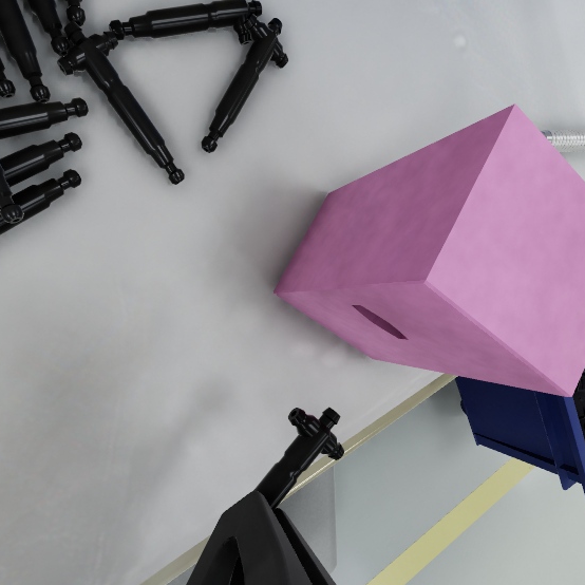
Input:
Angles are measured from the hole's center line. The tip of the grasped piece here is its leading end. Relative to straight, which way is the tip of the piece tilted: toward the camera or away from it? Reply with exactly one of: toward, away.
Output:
away

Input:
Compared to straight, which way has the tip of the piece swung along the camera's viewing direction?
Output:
Away from the camera

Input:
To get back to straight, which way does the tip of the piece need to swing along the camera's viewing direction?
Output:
Toward the camera

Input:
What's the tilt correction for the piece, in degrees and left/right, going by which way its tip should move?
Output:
11.1° left

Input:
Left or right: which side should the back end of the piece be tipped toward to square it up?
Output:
Right

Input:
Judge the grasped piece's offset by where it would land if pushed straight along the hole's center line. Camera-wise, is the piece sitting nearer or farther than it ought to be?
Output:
nearer
